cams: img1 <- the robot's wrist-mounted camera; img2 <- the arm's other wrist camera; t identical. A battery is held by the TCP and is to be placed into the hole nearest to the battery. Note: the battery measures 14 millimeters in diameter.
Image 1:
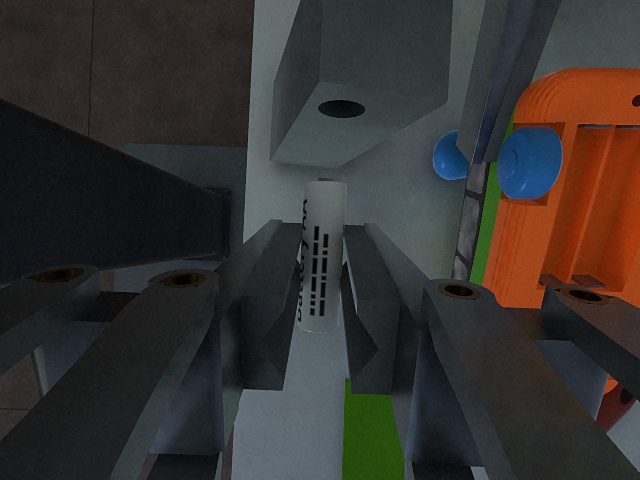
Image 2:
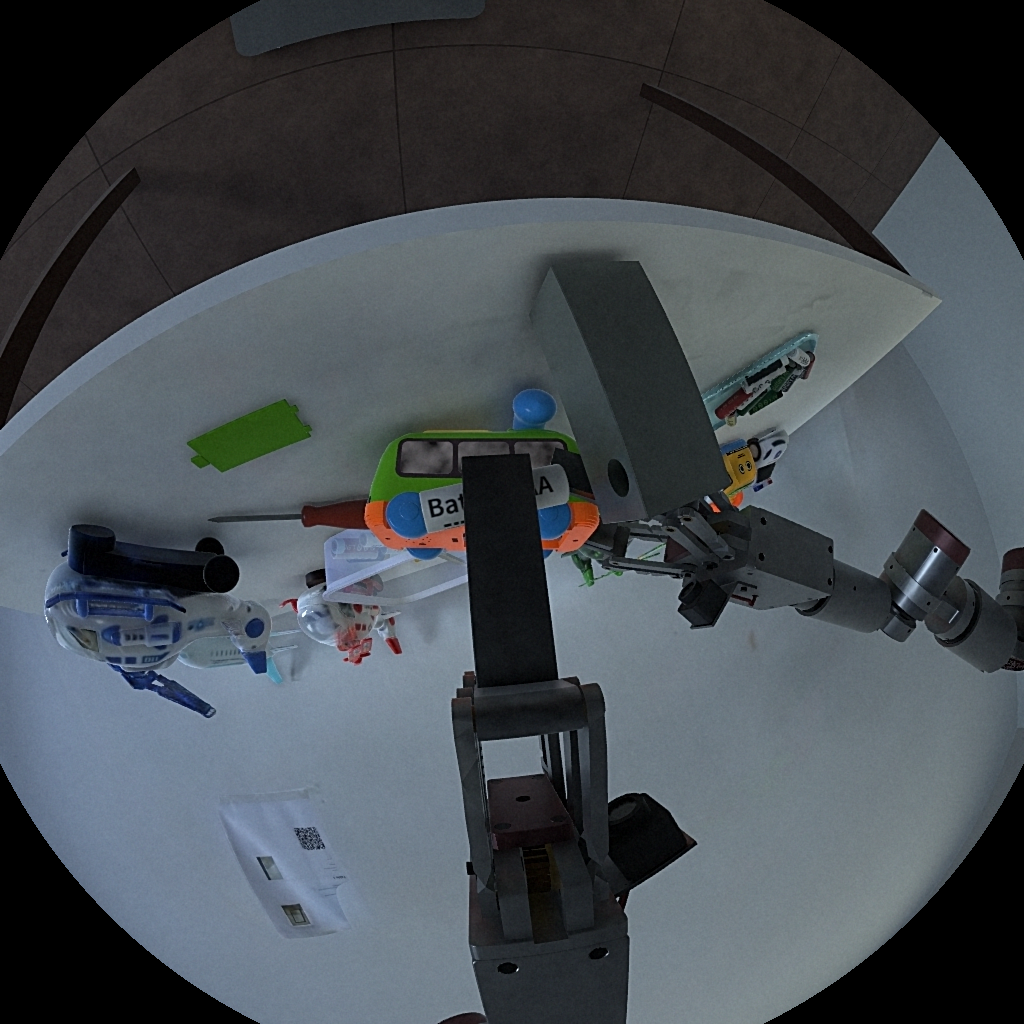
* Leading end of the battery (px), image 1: (325, 178)
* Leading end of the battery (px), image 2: (565, 482)
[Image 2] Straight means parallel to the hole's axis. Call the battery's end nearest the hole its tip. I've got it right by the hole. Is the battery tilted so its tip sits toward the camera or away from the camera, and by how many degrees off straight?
Tip toward the camera, 2°
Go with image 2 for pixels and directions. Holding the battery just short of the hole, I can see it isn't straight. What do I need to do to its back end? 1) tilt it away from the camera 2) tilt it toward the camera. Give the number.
2
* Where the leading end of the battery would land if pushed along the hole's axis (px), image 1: (329, 112)
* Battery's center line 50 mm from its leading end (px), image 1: (317, 326)
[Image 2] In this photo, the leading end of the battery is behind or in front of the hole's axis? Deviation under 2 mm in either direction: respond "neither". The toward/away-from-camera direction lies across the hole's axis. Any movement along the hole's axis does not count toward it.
In front
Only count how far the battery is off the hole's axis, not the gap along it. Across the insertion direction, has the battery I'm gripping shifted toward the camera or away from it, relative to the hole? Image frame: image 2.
It has shifted toward the camera.
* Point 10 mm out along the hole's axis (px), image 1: (339, 140)
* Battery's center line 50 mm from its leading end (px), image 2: (423, 512)
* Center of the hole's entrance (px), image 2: (617, 478)
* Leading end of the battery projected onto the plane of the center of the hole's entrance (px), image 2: (617, 466)
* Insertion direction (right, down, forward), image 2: [0.93, -0.30, 0.20]
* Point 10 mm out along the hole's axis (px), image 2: (595, 485)
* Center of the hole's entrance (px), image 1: (341, 109)
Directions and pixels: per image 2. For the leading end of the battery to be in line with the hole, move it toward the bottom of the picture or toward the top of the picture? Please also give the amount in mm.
Down, 4.1 mm
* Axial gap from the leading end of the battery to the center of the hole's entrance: 21.7 mm
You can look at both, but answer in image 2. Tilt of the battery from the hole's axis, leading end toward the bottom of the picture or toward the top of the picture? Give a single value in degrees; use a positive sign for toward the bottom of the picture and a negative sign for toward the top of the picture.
5
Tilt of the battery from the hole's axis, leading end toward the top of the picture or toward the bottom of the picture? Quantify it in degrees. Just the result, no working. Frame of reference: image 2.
Down, 5°
